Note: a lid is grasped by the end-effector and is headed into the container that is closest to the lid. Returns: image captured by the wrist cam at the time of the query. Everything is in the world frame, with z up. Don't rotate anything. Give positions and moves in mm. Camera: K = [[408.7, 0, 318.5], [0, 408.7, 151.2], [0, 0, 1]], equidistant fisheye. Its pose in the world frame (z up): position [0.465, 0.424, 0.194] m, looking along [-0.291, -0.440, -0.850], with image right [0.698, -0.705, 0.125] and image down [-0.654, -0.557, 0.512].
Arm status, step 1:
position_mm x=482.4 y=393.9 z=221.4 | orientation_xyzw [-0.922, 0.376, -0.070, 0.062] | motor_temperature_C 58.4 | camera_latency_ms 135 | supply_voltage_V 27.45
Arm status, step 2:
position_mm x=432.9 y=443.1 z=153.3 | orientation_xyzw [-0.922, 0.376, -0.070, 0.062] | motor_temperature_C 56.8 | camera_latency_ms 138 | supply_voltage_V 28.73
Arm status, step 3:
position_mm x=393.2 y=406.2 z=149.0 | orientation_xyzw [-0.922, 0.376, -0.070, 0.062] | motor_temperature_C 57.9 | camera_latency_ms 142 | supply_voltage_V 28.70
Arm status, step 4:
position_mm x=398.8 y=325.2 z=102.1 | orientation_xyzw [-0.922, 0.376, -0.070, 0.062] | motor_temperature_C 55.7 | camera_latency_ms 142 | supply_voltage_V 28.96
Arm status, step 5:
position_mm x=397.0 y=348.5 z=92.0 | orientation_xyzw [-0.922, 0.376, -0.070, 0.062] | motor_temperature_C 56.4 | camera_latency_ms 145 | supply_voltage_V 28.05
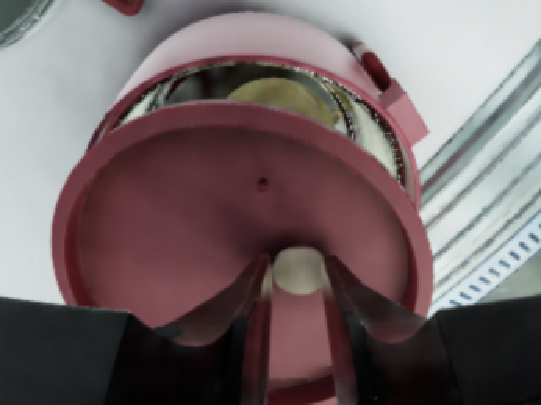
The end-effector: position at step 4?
x=398.8 y=325.2 z=102.1

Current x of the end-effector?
397.0

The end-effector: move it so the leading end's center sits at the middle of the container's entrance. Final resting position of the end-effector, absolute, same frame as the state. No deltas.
x=408.9 y=352.0 z=73.2

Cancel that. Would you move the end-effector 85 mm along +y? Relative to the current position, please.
x=0.0 y=85.0 z=0.0
